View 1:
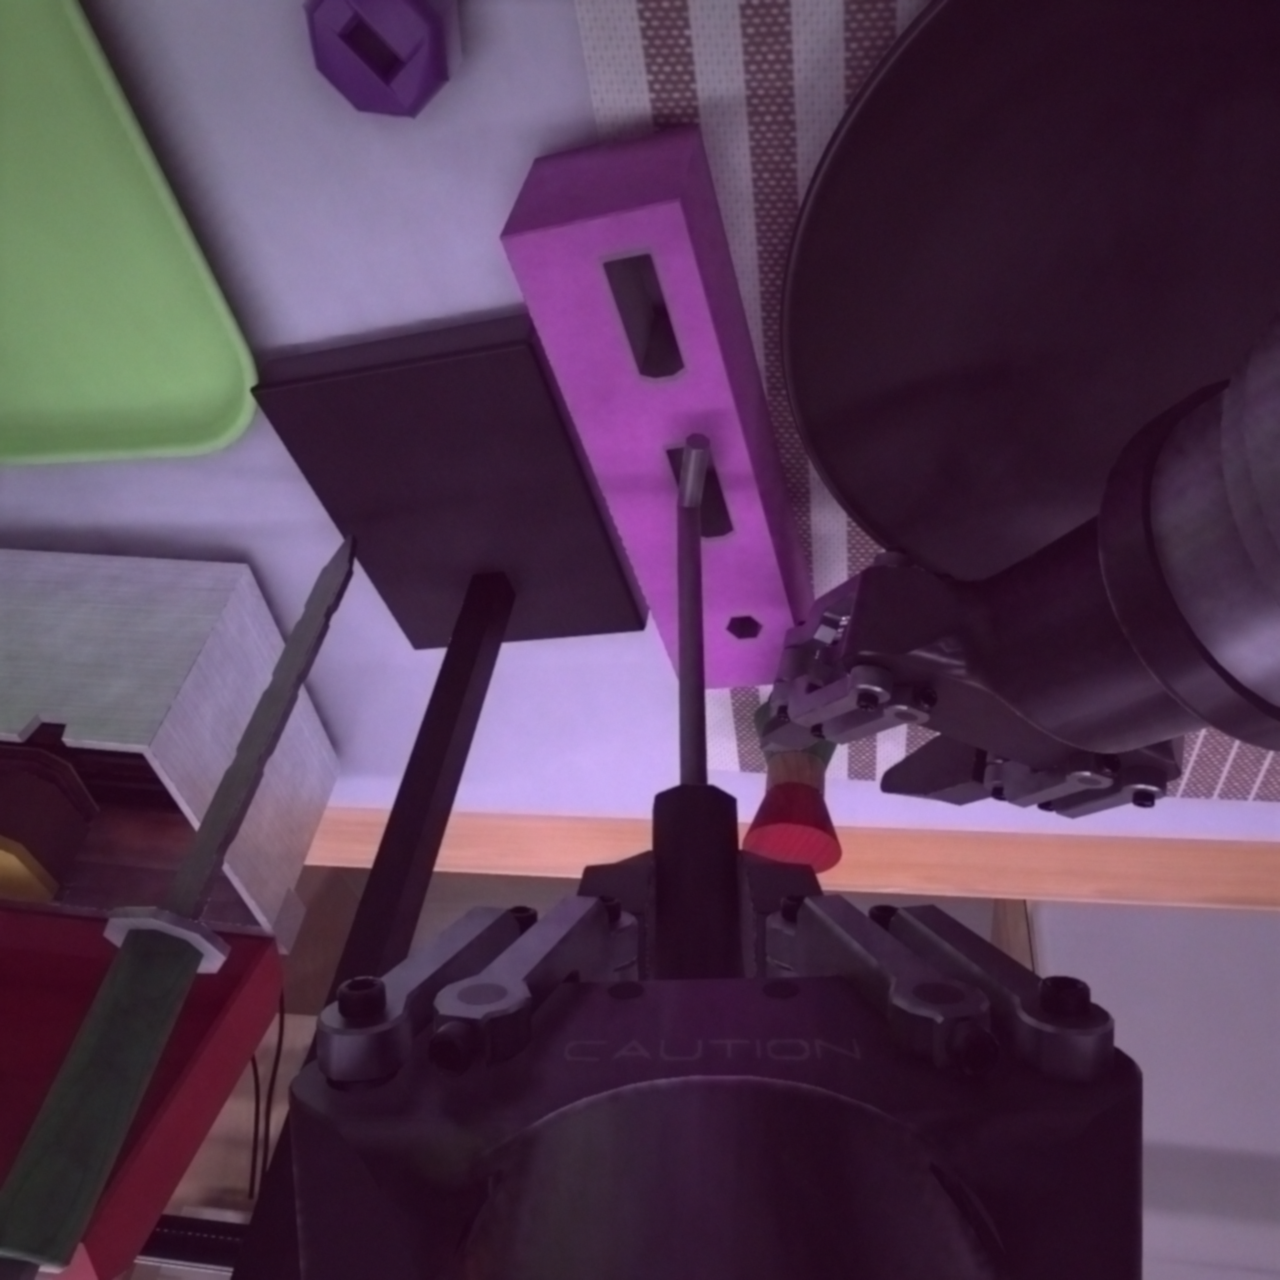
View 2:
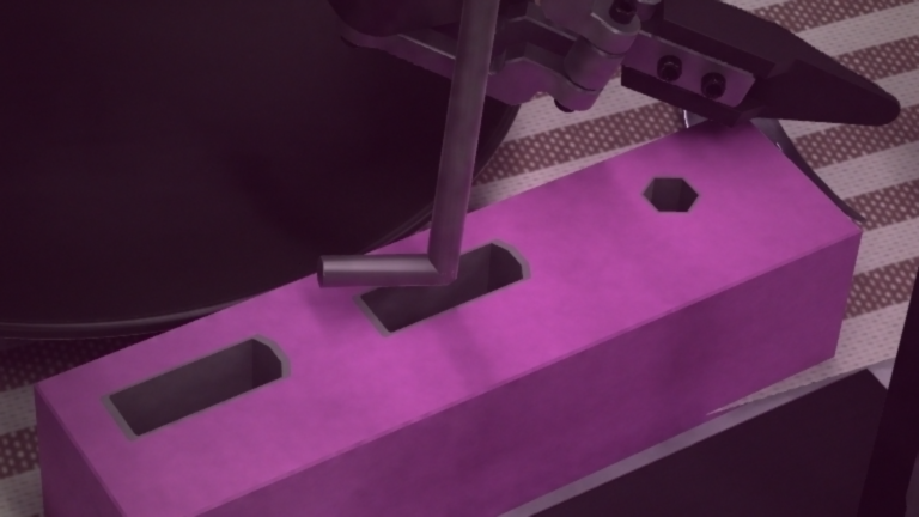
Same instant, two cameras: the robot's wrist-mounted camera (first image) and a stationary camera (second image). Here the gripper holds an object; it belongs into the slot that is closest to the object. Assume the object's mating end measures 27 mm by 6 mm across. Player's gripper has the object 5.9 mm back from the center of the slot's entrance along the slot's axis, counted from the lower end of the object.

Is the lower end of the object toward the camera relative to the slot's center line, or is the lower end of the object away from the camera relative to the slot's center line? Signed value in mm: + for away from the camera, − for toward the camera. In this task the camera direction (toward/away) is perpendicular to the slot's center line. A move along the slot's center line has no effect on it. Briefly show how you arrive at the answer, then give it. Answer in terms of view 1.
View 1: leading end at (692, 470), slot at (701, 493)
View 2: leading end at (386, 282), slot at (445, 285)
Let g be the gap along the axis, d the offset away from view 1's camera, and s the offset to the right in view 1
s ≈ -3.4 mm
In view 1 it looks -5.6 mm out along the axis: 0.66 g + 0.75 d + 0.01 s = -5.6
In view 2 it looks -11.4 mm across the axis (right is positive): 0.97 d - 0.23 s = -11.4
Solving: g = 5.8 mm, d = -12.6 mm
So: -12.6

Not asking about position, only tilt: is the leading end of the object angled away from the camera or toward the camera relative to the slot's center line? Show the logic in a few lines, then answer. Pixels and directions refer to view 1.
If it were straight, the object would be seen about 40° from end-on
It's seen about 46° from end-on
Its back end leans 46 - 40 = 6° away from the camera, so its leading end points toward the camera
So: Toward

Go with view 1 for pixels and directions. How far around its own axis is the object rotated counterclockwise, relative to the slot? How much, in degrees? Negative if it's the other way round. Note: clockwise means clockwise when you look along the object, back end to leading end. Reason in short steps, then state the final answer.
Across its leading end, its midline runs from (680, 469) to (703, 470)
Matched to the slot, that would run from (681, 472) to (703, 467)
So it's rolled about 21° clockwise
So: -21

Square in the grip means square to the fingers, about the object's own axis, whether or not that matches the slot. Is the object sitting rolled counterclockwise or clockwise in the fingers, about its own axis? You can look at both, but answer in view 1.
Clockwise
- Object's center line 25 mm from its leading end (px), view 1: (693, 543)
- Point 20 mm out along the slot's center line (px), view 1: (693, 543)
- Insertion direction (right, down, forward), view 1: [0.14, -0.75, 0.65]
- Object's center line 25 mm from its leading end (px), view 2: (401, 176)
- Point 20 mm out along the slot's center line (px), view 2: (450, 212)
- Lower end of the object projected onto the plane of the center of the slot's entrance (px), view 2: (385, 304)
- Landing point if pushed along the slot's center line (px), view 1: (694, 455)

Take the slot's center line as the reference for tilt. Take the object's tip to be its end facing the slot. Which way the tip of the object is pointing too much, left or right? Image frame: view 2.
It points too much to the left.

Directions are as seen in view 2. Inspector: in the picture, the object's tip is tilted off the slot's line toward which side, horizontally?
Left

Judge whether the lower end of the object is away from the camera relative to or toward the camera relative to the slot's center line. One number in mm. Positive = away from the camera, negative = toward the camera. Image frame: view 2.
-6.1

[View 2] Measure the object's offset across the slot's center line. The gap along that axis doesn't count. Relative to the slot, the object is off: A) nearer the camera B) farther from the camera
A
